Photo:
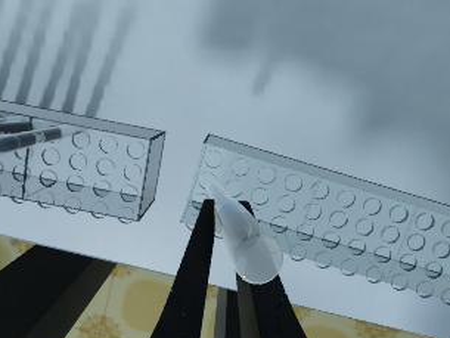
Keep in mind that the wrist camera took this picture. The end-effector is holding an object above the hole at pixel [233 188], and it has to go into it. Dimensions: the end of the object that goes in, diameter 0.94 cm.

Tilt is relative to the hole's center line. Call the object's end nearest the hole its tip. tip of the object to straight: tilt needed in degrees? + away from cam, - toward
-11°
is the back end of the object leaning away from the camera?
no
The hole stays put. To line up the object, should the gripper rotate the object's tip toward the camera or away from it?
Rotate the tip 11° toward the camera.
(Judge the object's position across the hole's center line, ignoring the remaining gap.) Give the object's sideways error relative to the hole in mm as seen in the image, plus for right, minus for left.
-12.7 mm
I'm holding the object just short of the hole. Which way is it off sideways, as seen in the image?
Left.
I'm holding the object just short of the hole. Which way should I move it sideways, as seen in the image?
Right.
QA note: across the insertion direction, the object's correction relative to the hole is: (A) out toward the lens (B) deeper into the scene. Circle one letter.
B
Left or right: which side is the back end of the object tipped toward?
Right
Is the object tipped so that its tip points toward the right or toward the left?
Its tip points toward the left.
